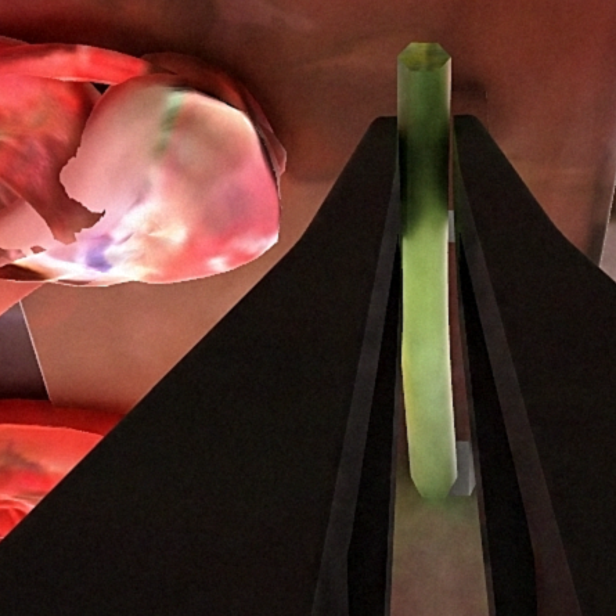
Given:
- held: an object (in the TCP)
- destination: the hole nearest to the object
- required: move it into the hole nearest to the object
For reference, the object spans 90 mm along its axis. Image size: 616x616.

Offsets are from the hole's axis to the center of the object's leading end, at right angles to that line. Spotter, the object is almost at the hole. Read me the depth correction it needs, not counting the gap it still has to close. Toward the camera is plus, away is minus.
-2 mm

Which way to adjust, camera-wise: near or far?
Far.

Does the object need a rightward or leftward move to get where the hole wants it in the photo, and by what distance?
Rightward, 3 mm

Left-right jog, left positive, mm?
-3 mm

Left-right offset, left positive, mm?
3 mm
